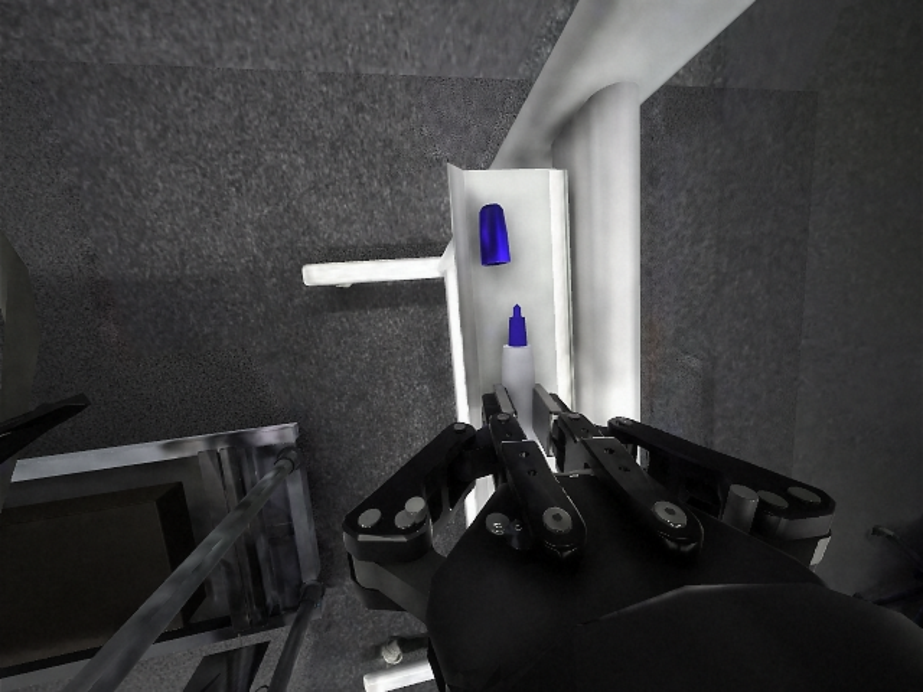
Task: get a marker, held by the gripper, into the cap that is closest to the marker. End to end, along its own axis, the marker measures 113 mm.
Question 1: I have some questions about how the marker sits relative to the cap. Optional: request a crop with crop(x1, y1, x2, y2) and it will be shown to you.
crop(440, 220, 590, 370)
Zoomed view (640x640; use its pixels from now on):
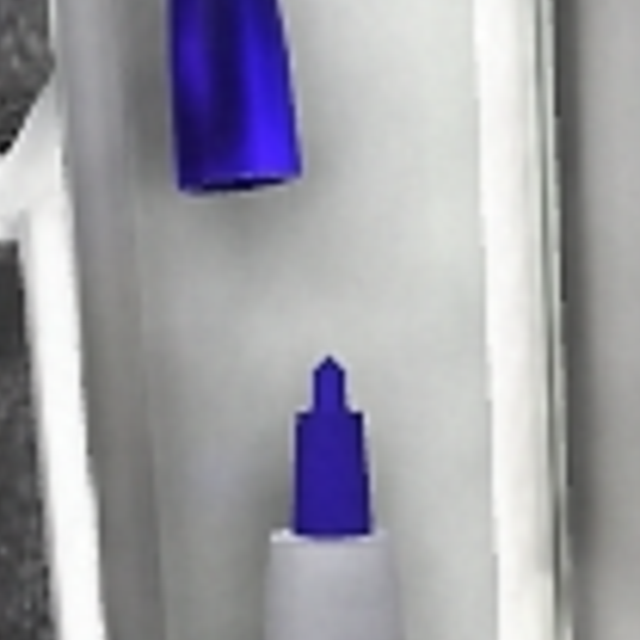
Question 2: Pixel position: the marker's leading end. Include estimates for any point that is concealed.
(328,354)
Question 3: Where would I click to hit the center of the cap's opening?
(239,184)
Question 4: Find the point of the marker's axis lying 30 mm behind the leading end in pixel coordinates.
(333,596)
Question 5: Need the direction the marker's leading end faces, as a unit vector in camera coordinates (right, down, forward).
[-0.05, -0.99, -0.14]
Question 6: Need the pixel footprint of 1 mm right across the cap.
8.3
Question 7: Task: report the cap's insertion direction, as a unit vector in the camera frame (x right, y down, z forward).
[-0.11, -0.98, -0.14]
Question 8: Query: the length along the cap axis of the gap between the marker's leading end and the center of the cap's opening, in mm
21.6 mm
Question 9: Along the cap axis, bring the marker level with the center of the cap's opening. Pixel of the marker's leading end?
(312,173)
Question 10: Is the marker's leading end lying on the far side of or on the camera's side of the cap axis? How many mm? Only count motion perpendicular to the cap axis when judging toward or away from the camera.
Hard to tell from this view: somewhere between 18.0 mm to the camera's side and 8.0 mm to the far side. I'd look again from closer, or from another side.
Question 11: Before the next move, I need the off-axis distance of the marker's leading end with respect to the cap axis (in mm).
9.0 mm
